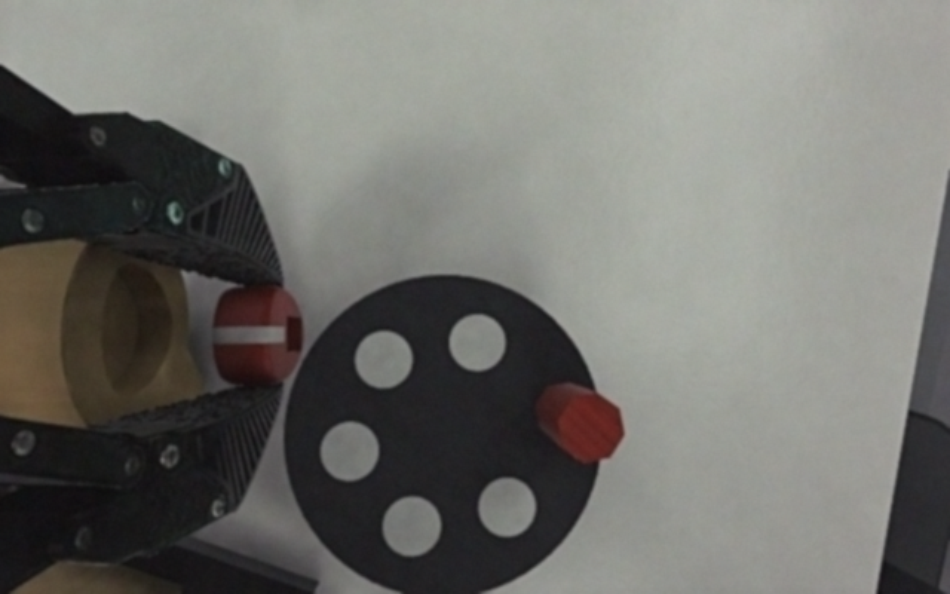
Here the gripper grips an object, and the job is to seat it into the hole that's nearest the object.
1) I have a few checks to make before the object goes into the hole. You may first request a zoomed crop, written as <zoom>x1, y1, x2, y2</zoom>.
<zoom>80, 190, 360, 470</zoom>
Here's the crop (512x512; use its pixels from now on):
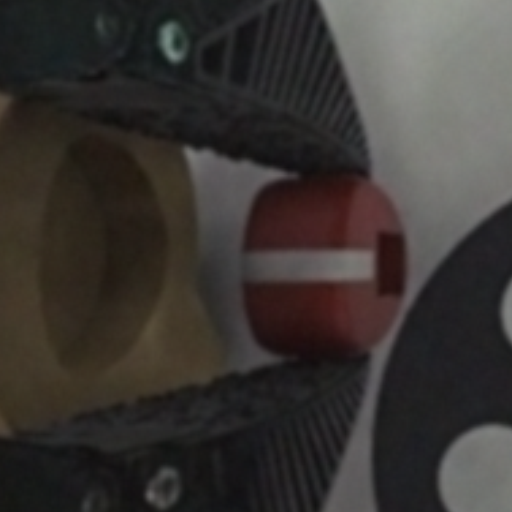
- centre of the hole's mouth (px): (107, 254)
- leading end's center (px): (281, 266)
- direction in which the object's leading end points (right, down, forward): [-1.00, 0.02, 0.06]
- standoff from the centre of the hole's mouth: 18.2 mm
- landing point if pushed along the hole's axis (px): (180, 266)
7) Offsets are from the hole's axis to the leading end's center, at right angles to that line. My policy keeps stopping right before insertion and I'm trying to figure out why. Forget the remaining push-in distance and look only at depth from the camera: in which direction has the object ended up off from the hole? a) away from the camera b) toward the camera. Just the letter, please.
a
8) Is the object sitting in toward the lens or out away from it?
out
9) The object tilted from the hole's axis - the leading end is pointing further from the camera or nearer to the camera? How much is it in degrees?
further, 6°
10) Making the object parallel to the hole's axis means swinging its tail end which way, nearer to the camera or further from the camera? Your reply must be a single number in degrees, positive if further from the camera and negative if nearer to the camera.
+6
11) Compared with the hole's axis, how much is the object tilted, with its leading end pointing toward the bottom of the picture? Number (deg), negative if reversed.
+1
